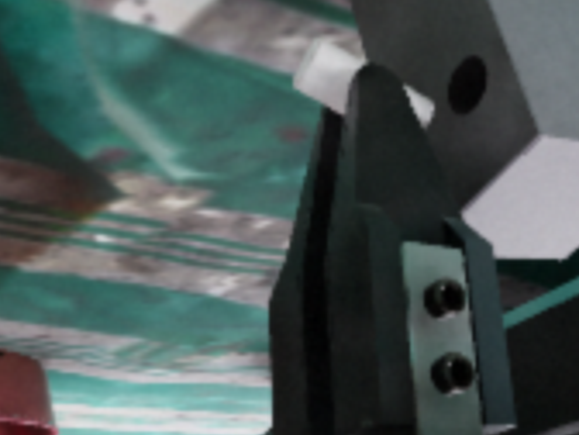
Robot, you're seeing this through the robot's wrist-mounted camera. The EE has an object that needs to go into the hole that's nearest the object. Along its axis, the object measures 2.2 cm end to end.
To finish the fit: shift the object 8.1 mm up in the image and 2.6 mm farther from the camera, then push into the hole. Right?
No. Swing the object's rear end 18 deg down in the image and 17 deg closer to the camera, pivoting on its leading end. Then make that move, and guide it straight in.
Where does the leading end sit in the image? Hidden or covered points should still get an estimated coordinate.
[419, 125]
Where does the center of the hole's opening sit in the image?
[467, 85]
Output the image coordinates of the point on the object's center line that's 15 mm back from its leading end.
[341, 84]
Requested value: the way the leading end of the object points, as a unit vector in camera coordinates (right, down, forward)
[0.86, 0.44, 0.25]
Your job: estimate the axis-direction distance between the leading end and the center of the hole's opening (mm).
10.3
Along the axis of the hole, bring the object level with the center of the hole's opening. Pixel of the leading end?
[468, 132]
